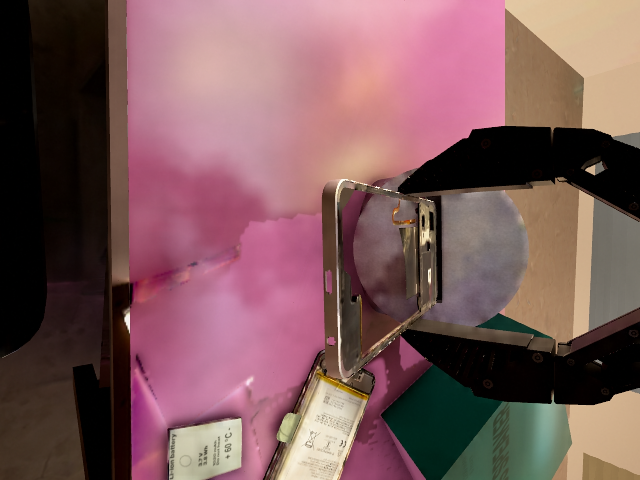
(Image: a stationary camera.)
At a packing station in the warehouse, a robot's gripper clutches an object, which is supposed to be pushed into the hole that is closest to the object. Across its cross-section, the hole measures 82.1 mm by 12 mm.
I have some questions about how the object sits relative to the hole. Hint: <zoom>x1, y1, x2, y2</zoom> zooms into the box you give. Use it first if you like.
<zoom>280, 130, 490, 340</zoom>
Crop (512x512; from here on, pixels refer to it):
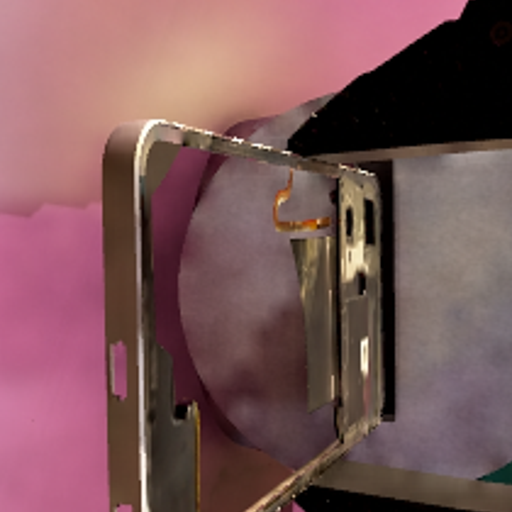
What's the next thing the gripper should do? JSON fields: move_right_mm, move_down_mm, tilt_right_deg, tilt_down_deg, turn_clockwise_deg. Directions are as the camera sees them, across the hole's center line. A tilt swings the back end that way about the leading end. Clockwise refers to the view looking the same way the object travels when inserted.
{"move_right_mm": 0.3, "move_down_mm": -2.5, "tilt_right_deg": 7, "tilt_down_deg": -1, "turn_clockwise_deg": 0}
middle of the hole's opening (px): (374, 290)
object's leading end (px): (372, 298)
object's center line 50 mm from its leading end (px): (330, 311)
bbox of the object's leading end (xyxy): [361, 188, 384, 408]
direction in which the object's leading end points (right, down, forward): [0.49, -0.03, 0.87]
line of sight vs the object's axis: 12.9°
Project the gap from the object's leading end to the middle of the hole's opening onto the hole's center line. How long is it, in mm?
Can't tell exactly from nearly end-on: about 0 to 13 mm. A side view would help.
